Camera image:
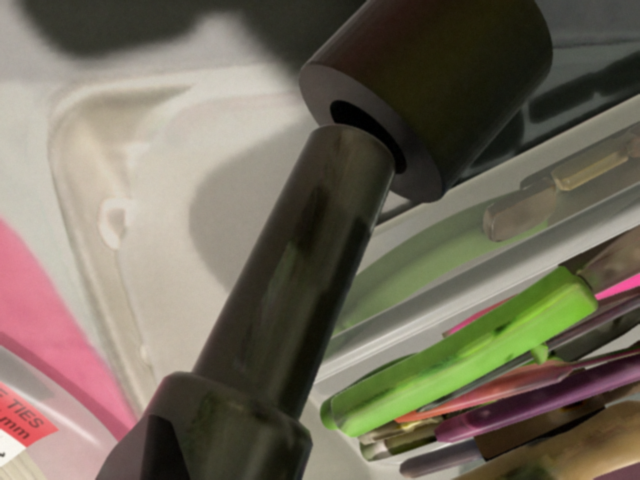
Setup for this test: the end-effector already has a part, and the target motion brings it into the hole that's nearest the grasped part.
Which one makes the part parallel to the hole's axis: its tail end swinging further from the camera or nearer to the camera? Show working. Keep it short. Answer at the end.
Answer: If it were straight, the part would be seen about 72° from end-on
It's seen about 59° from end-on
Its tail end leans 72 - 59 = 13° nearer to the camera, so its leading end points further from the camera
So: Further
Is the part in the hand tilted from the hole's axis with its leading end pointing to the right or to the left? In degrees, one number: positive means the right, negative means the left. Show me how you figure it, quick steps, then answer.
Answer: Leading end at x=353, y=152
50 mm back along its center line: x=259, y=365
If it were straight, that would be at x=193, y=324
The difference has a component of 72.6 px to the right
At about 5.09 px/mm, that's 72.6 / 5.09 = 14.3 mm
Its tail end leans asin(14.3 / 50) = 17° that way, so its leading end points to the left
So: -17
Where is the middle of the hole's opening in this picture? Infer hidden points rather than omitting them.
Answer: x=367, y=138
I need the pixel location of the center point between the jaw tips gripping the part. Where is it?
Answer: x=211, y=469
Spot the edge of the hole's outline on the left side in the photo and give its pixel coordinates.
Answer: x=330, y=103
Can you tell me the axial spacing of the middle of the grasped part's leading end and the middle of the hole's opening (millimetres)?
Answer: 4.5 mm
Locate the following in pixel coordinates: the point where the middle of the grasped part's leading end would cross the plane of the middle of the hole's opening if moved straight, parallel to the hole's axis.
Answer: x=366, y=138
